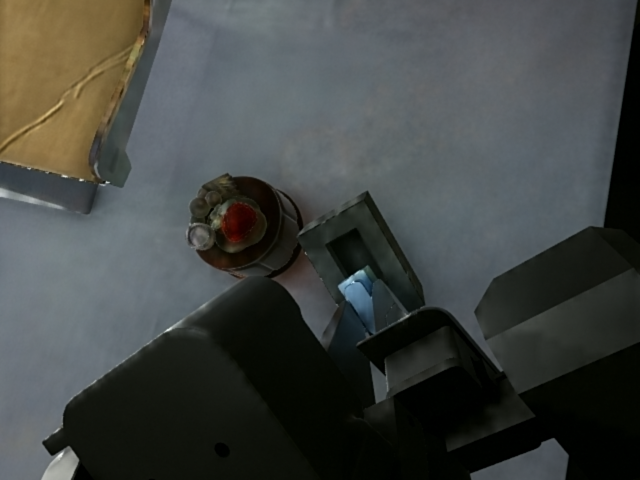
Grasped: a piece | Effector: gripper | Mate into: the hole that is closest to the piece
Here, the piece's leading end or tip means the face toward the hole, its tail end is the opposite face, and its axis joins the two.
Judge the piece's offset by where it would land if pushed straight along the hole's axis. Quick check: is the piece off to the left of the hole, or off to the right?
It's off to the right.

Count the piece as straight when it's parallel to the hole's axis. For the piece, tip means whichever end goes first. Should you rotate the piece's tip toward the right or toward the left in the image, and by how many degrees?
Toward the left, 12°

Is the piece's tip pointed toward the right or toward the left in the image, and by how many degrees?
Toward the right, 12°

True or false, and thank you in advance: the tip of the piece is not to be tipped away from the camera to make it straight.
True

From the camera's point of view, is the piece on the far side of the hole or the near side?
The far side

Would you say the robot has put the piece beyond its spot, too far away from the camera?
Yes

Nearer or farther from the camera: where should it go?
nearer

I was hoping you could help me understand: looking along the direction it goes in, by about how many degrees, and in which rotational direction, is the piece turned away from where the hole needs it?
6° counterclockwise
